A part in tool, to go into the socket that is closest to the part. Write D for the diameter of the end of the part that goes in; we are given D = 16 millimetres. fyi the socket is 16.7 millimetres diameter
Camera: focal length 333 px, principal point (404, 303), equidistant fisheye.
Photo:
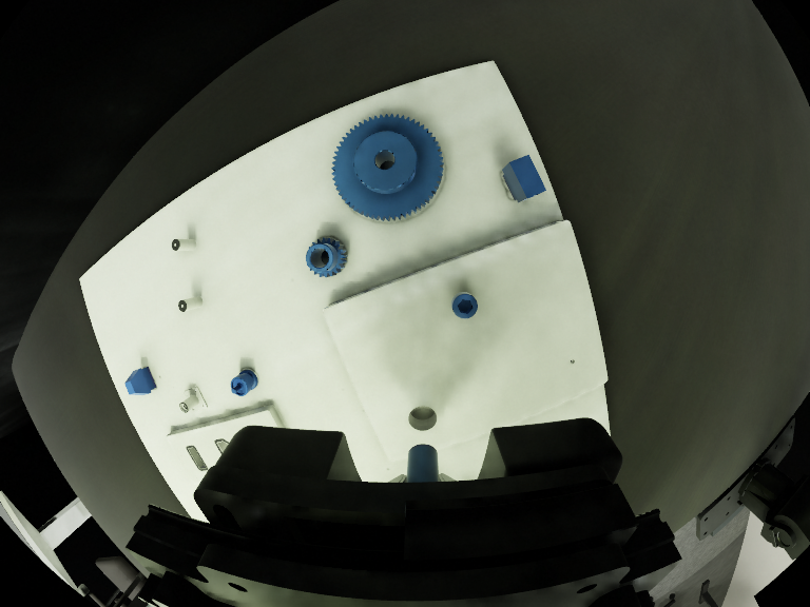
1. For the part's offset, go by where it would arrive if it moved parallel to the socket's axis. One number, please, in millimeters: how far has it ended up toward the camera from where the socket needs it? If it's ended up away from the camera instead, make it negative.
-9.4 mm

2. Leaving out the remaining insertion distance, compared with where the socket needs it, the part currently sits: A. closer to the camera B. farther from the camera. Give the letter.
B

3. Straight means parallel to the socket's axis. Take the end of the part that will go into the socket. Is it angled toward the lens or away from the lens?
Toward the lens

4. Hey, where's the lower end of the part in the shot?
(422, 454)

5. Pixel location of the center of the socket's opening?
(422, 418)

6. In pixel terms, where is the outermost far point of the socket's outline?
(422, 430)

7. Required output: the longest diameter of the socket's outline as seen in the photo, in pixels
28 px

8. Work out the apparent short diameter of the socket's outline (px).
24 px

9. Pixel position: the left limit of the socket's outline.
(408, 418)

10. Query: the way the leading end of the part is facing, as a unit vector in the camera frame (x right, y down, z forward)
[0.05, -0.26, 0.96]

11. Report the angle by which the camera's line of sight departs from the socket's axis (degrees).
28°

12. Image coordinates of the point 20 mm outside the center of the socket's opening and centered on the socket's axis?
(422, 435)

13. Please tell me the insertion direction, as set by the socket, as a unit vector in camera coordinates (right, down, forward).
[0.04, -0.15, 0.99]

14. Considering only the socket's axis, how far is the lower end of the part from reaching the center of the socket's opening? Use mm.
24.3 mm

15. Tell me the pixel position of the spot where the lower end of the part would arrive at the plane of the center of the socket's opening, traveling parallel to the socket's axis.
(422, 432)

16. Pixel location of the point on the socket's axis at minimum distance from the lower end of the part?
(422, 440)

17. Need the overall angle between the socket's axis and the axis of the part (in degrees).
7°
